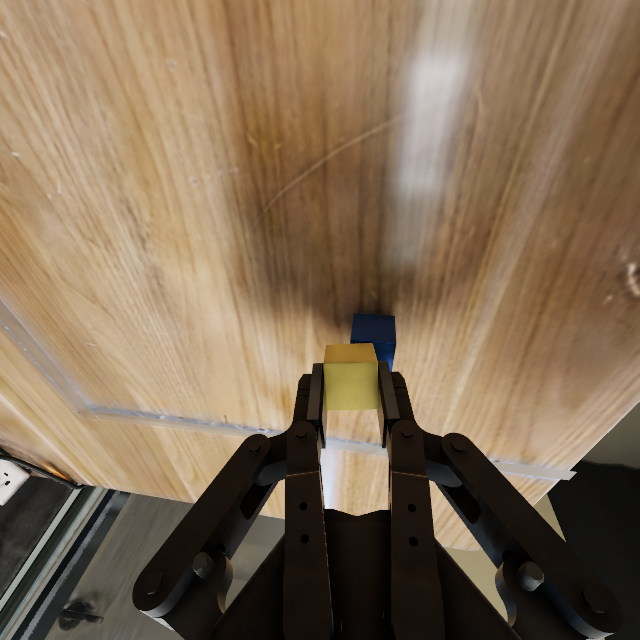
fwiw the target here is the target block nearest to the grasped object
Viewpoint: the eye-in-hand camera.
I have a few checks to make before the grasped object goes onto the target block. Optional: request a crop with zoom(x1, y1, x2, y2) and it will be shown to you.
zoom(290, 280, 450, 440)
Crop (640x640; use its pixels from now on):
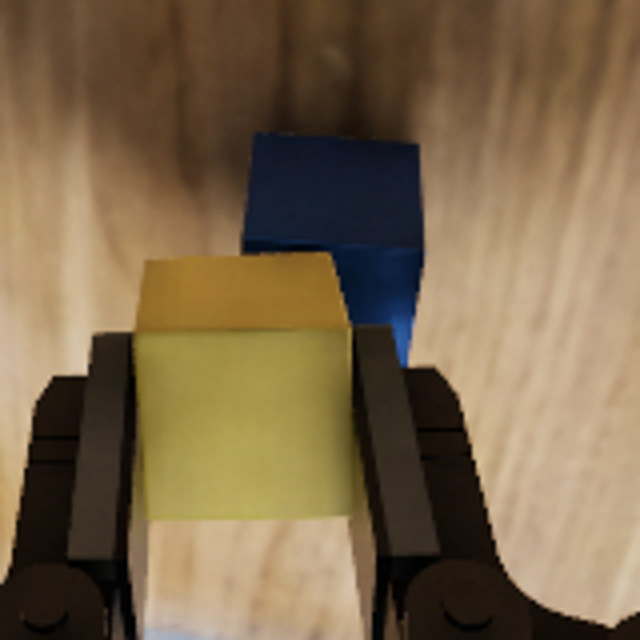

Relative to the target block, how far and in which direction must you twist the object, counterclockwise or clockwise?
Twist it 5° clockwise.

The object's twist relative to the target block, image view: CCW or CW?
CCW

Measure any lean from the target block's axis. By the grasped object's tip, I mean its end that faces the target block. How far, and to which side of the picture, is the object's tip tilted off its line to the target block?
5° to the left

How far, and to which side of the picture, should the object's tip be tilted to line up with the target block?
5° to the right

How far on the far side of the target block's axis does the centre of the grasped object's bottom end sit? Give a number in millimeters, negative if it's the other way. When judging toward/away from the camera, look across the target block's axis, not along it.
0.6

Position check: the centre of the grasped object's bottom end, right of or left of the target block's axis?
Left

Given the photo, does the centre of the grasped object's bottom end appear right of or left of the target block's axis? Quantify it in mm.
11.9 mm left

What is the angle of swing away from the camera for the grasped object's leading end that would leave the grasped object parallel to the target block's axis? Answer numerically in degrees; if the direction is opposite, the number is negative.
-23

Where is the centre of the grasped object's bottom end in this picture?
(240, 340)

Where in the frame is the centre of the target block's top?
(326, 310)

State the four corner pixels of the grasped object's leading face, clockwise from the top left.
(143, 257), (330, 250), (334, 420), (153, 425)

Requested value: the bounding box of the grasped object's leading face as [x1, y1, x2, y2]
[143, 250, 334, 425]

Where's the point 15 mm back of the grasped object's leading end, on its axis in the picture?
(242, 387)

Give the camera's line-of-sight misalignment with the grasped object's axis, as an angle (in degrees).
24

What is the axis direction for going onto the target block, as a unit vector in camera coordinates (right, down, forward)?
[0.15, -0.62, 0.77]

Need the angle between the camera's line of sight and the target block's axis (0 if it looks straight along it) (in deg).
45

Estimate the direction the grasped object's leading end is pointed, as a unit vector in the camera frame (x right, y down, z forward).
[0.07, -0.27, 0.96]

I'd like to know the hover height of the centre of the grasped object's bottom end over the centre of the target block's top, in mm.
6.7

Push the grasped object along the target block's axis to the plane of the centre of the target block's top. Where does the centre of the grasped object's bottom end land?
(243, 306)
